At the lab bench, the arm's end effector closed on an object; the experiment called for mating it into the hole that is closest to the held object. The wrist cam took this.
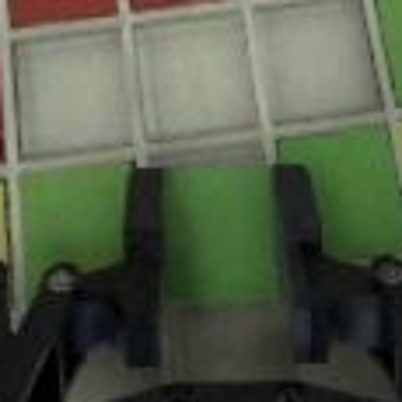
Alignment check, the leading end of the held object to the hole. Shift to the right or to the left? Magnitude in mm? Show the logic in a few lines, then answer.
Leading end at [218, 230], hole at [214, 213]
Gap along the axis ≈ 2.6 mm
Pushed straight in, it lands at [218, 228]
Its miss has a component of 3.8 px to the right
Scale that way ≈ 4.49 px/mm
Offset = 3.8 / 4.49 = 0.8 mm
Answer: left, 0.8 mm

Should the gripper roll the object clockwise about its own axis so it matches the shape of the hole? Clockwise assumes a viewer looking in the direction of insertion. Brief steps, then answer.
Across its leading end, its midline runs from [160, 231] to [277, 229]
Matched to the hole, that would run from [160, 239] to [276, 222]
So it's rolled about 7° clockwise
Answer: no

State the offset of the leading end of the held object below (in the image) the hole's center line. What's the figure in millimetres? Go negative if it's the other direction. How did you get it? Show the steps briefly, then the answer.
Leading end at [218, 230], hole at [214, 213]
Gap along the axis ≈ 2.6 mm
Pushed straight in, it lands at [218, 228]
Its miss has a component of 14.9 px toward the bottom of the picture
Scale that way ≈ 4.97 px/mm
Offset = 14.9 / 4.97 = 3.0 mm
Answer: 3.0

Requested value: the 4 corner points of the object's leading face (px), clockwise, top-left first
[159, 167], [273, 165], [282, 298], [160, 299]

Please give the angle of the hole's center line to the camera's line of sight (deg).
10°

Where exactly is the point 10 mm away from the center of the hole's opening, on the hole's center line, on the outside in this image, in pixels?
[216, 222]

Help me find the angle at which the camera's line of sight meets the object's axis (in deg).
6°

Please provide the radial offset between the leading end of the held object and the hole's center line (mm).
3.1 mm
